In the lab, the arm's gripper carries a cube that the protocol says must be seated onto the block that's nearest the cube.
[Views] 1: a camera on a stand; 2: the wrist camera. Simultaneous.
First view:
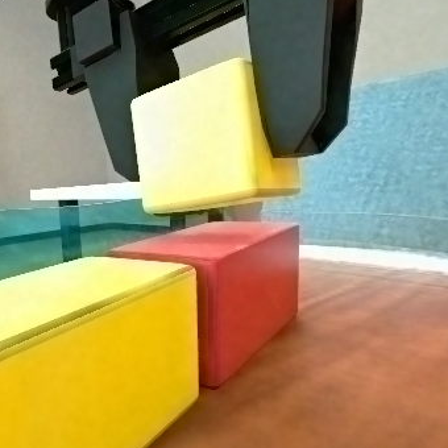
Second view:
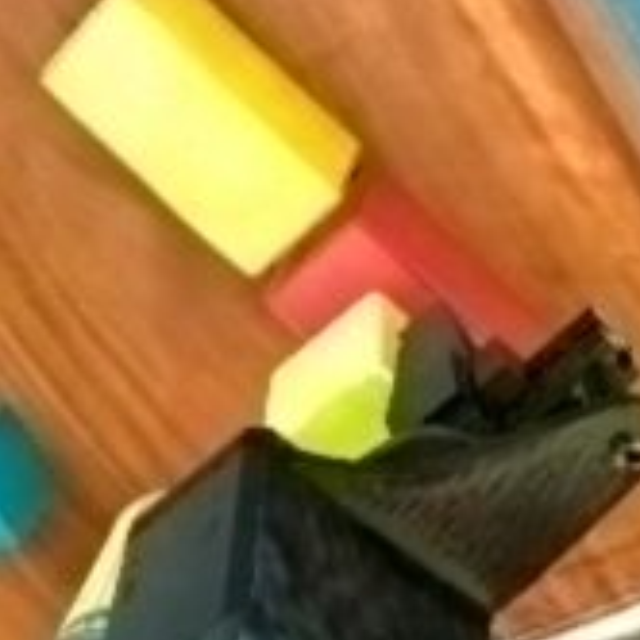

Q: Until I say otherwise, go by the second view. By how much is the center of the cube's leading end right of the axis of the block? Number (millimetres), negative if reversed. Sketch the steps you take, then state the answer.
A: Leading end at (372, 377), block at (414, 357)
Gap along the axis ≈ 8.5 mm
Pushed straight on, it lands at (377, 354)
Its miss has a component of 36.3 px left
Scale that way ≈ 4.86 px/mm
Offset = 36.3 / 4.86 = 7.5 mm
Answer: -7.5
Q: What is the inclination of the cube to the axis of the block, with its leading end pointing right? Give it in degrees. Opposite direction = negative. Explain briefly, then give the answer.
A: Leading end at (372, 377)
20 mm back along its center line: (372, 432)
If it were straight, that would be at (357, 435)
The difference has a component of 13.6 px right
At about 5.47 px/mm, that's 13.6 / 5.47 = 2.5 mm
Its tail end leans asin(2.5 / 20) = 7° that way, so its leading end points left
Answer: -7
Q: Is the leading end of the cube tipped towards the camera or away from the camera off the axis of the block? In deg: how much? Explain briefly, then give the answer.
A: Leading end at (372, 377)
20 mm back along its center line: (372, 432)
If it were straight, that would be at (357, 435)
The difference has a component of 6.0 px towards the camera
At about 4.25 px/mm, that's 6.0 / 4.25 = 1.4 mm
Its tail end leans asin(1.4 / 20) = 4° that way, so its leading end points away from the camera
Answer: away, 4 degrees
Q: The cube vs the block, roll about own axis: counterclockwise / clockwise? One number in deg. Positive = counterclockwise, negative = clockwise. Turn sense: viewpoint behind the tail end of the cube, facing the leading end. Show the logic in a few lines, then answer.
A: Across its leading end, its midline runs from (319, 419) to (427, 332)
Matched to the block, that would run from (321, 421) to (424, 329)
So it's rolled about 3° clockwise
Answer: -3
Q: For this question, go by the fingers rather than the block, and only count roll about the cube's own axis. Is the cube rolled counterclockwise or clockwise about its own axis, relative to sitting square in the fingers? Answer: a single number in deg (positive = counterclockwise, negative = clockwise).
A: -1
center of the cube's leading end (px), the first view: (222, 205)
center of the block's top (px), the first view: (212, 234)
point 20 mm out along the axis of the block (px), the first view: (211, 160)
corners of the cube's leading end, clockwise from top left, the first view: (140, 215), (257, 197), (304, 194), (198, 210)
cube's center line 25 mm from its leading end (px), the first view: (211, 106)
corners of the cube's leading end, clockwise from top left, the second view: (267, 374), (375, 284), (476, 377), (368, 461)
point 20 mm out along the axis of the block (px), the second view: (403, 412)
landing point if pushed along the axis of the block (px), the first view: (222, 238)
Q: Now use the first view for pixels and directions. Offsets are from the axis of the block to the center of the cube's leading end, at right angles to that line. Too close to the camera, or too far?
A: Too close.
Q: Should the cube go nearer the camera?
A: No
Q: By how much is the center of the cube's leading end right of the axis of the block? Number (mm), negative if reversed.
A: 2.5
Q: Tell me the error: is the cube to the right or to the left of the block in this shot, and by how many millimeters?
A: To the right, 2.5 millimeters
